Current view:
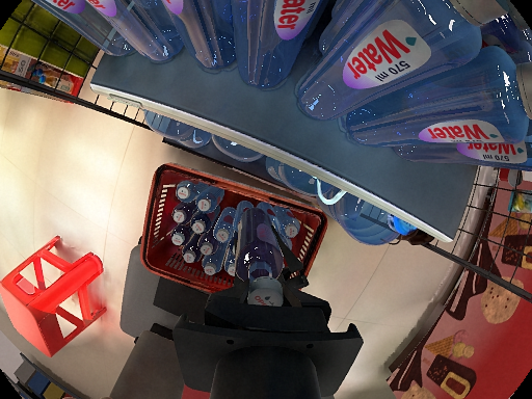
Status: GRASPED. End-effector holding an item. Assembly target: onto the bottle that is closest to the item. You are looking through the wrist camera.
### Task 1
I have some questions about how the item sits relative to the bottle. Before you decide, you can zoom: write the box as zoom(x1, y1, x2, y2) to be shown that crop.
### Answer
zoom(210, 210, 320, 320)
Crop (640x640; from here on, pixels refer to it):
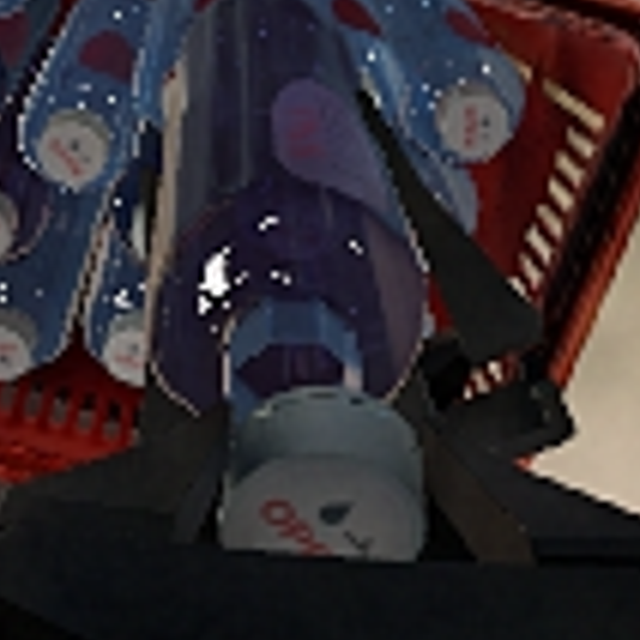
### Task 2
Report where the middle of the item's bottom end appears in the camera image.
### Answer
(323, 466)
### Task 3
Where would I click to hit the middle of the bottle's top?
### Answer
(293, 393)
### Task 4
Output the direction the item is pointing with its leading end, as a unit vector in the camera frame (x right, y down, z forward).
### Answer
[0.01, -0.17, 0.99]
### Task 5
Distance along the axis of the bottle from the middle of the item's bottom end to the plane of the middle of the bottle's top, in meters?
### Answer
0.0292 m
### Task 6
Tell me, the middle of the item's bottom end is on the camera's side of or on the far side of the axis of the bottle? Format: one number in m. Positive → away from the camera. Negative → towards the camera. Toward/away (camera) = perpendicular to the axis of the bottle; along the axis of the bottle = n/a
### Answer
-0.0026
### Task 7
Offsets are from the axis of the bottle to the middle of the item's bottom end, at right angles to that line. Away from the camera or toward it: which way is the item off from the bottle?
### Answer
toward
